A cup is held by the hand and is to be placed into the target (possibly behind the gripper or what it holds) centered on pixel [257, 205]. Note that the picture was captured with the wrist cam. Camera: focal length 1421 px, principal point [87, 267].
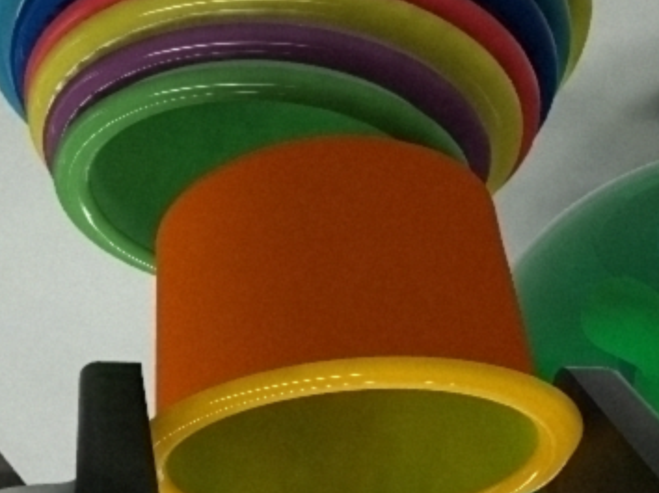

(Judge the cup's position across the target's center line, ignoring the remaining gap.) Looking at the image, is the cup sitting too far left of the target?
No
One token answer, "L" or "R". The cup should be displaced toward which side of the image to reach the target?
L
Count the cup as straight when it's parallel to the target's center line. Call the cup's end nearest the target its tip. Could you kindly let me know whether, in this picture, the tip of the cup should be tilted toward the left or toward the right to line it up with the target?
The tip should be tilted toward the right.
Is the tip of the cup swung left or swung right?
It's swung left.
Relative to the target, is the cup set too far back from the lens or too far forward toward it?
Too far forward toward the lens, 6.1 mm.
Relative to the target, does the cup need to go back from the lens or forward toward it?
Back from the lens, 6.1 mm.
